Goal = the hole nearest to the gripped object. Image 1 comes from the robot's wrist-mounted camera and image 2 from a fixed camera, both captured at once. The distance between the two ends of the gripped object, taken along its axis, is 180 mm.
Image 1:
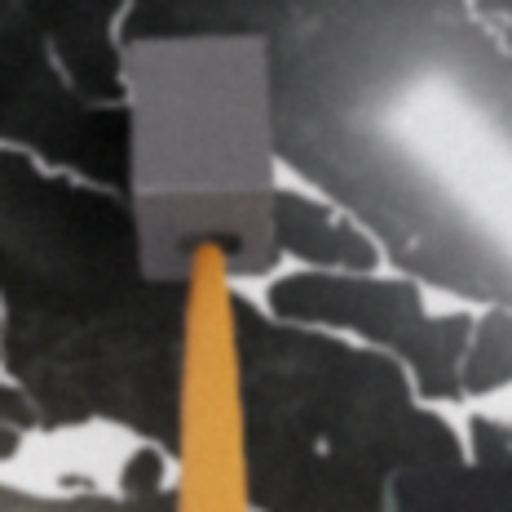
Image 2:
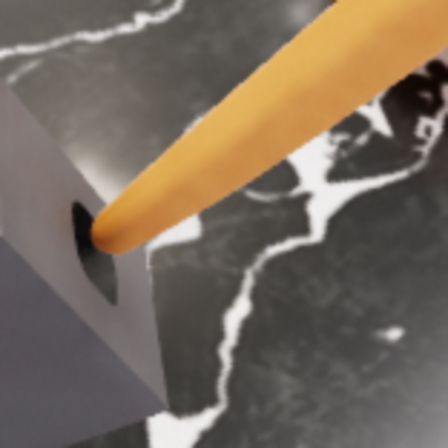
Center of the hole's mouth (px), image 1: [209, 245]
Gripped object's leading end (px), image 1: [207, 247]
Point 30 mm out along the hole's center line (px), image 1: [216, 437]
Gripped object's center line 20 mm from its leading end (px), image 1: [209, 344]
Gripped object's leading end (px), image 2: [98, 244]
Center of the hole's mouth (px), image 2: [96, 253]
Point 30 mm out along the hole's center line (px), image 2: [400, 144]
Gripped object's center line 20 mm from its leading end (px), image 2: [251, 126]
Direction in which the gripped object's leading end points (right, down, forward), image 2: [-0.77, 0.49, 0.41]
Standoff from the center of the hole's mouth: 0.9 mm
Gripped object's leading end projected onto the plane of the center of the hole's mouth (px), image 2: [88, 247]
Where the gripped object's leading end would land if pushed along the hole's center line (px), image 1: [207, 241]
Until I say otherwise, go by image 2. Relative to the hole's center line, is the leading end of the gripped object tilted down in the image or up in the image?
Down
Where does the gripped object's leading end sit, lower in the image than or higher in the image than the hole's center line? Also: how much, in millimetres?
Higher, 0.8 mm
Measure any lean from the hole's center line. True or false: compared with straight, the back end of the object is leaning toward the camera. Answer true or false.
true
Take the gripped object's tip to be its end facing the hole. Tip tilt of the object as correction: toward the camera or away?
As correction, the tip should be tilted 19° toward the camera.
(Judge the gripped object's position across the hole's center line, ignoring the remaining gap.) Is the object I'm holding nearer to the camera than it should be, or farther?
It's nearer than it should be.
